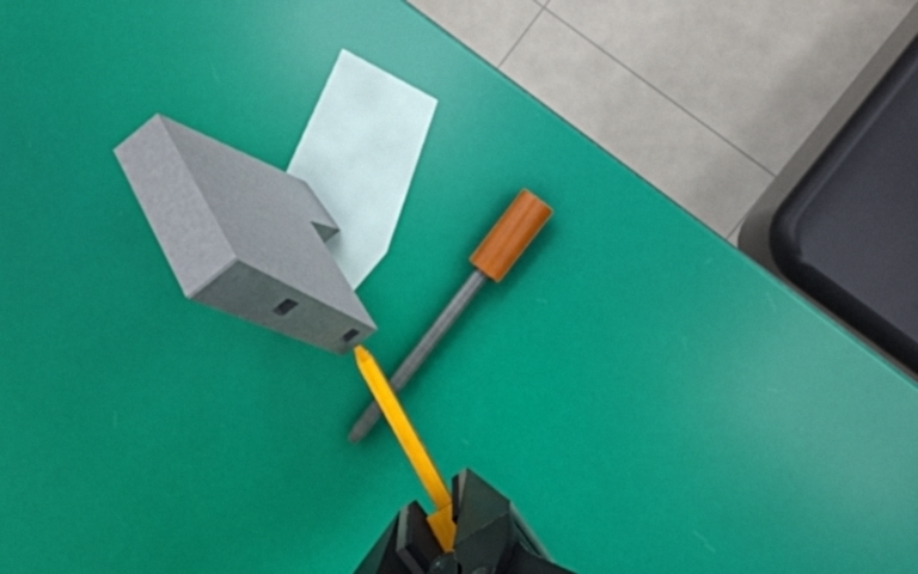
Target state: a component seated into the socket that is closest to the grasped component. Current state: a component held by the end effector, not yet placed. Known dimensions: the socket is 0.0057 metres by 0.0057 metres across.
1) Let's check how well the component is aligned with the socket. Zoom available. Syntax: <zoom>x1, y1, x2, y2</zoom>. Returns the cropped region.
<zoom>310, 310, 450, 450</zoom>
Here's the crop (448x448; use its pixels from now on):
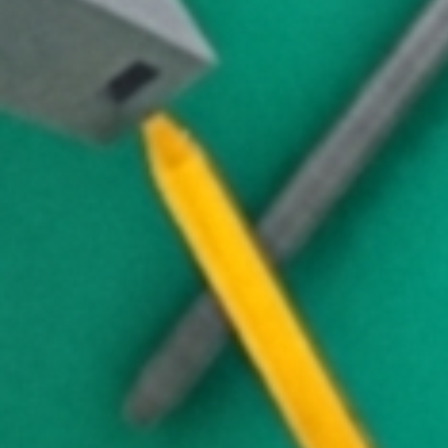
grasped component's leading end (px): (155, 119)

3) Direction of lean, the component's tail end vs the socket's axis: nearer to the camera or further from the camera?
further
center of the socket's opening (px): (127, 83)
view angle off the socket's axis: 65.4°

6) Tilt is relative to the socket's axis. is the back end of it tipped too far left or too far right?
left

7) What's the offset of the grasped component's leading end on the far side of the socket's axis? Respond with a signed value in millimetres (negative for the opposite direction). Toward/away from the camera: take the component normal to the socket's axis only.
-0.1

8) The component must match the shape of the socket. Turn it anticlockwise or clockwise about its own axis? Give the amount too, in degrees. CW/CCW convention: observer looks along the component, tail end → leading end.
Can't tell exactly from this view: somewhere between 6.0° clockwise and 28.0° anticlockwise. A closer look or another angle would help.
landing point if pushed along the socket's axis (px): (131, 80)
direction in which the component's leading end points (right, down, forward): [-0.51, -0.80, 0.31]
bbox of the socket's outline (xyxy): [90, 59, 163, 107]
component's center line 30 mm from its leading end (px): (307, 391)
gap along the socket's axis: 4.7 mm

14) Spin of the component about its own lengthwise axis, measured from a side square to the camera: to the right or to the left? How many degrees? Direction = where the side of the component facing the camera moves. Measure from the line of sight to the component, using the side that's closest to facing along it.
Can't tell exactly from this view: somewhere between 21.0° left and 13.0° right. A closer look or another angle would help.
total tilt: 5.9°
